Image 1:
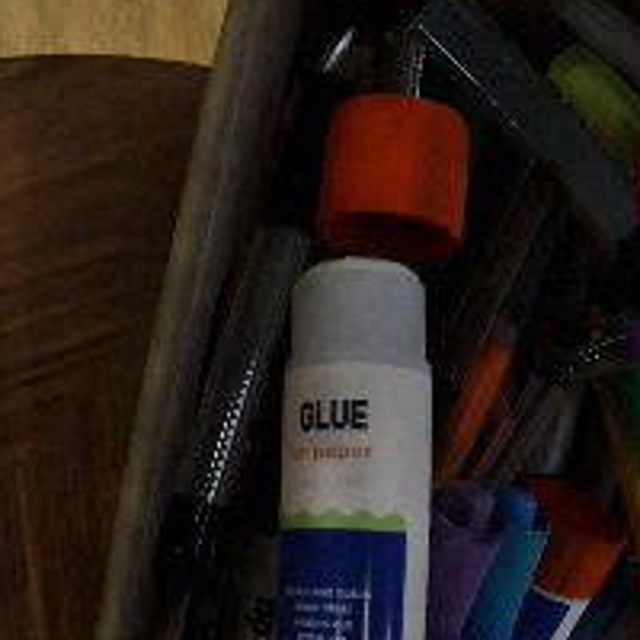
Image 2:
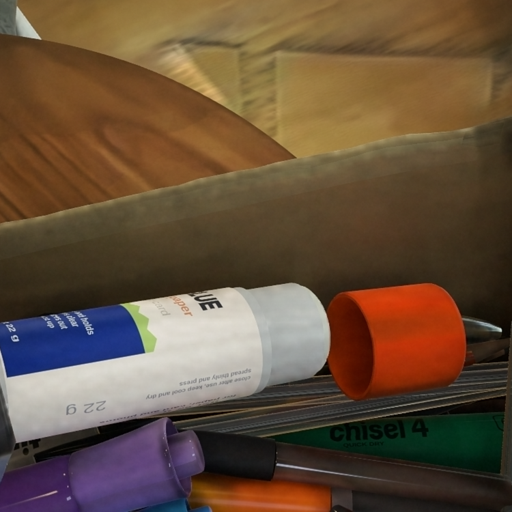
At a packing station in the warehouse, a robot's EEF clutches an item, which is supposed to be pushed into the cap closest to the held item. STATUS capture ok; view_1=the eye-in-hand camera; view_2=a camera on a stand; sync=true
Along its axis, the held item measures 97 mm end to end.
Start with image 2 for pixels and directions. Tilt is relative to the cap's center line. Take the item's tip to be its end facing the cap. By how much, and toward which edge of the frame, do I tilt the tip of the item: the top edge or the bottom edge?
3° toward the bottom edge
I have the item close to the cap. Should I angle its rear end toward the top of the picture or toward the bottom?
Top
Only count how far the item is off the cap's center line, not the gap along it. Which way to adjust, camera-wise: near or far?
Near.
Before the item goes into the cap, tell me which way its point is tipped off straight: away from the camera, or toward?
Away
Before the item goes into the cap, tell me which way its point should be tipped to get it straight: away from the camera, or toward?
Toward
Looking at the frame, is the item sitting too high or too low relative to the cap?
Too high
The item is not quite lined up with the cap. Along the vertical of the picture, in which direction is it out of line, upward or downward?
Upward
